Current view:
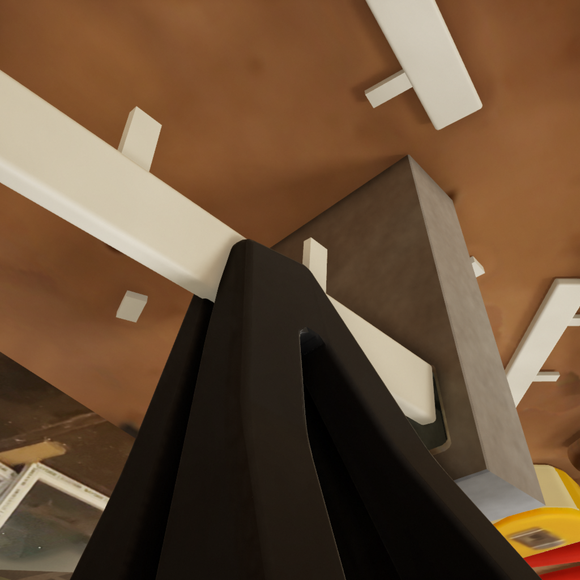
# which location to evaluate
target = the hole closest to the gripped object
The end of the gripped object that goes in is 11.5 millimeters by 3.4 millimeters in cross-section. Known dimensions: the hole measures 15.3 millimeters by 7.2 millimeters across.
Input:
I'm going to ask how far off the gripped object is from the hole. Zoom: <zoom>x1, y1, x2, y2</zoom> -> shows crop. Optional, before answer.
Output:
<zoom>310, 300, 510, 500</zoom>
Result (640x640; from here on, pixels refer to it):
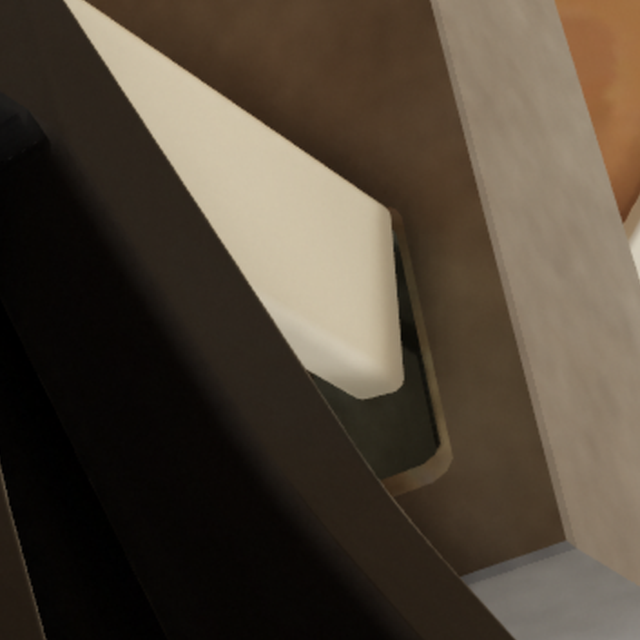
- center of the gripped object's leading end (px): (377, 304)
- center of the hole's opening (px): (364, 354)
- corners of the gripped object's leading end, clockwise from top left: (346, 222), (395, 206), (410, 392), (358, 406)
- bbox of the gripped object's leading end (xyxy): [346, 206, 410, 406]
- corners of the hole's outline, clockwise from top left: (293, 264), (393, 218), (444, 456), (333, 498)
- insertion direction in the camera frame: [0.67, 0.47, 0.57]
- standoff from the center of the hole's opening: 1.0 mm
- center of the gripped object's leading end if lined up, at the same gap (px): (355, 348)
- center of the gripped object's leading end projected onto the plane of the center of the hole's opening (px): (386, 310)

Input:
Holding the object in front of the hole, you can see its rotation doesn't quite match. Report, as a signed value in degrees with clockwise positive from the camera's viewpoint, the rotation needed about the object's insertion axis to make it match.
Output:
-8 degrees

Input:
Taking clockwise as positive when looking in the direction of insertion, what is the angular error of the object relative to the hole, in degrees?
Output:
8°

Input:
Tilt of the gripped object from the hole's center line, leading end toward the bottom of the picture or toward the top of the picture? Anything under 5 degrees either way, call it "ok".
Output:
ok
